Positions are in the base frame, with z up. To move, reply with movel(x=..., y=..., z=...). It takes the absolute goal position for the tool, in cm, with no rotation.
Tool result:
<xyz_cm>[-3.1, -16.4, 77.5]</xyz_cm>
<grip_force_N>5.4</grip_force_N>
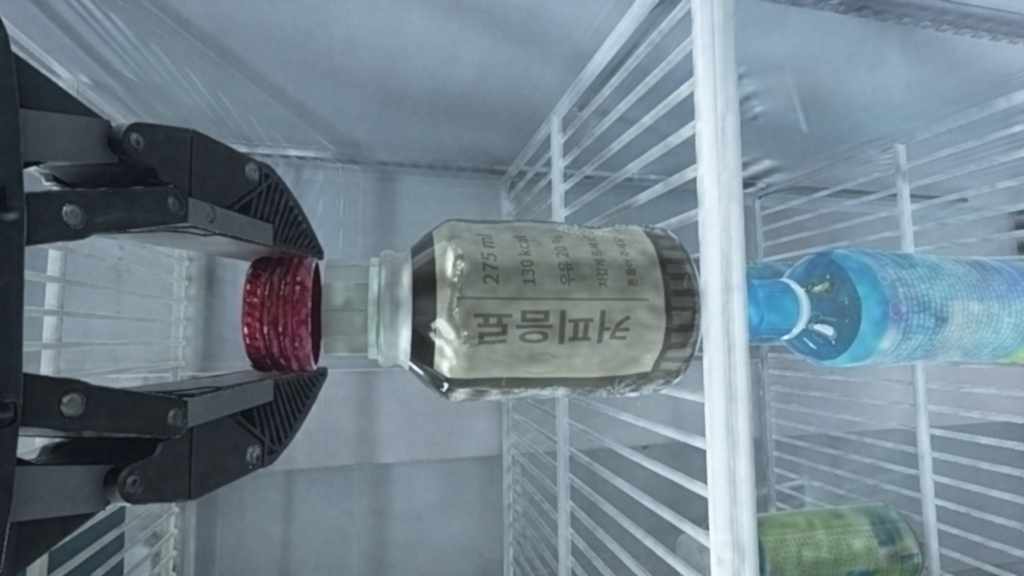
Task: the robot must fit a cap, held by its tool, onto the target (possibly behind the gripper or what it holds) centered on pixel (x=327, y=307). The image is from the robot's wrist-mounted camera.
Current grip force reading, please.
5.4 N

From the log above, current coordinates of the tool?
[-3.1, -16.4, 77.5]
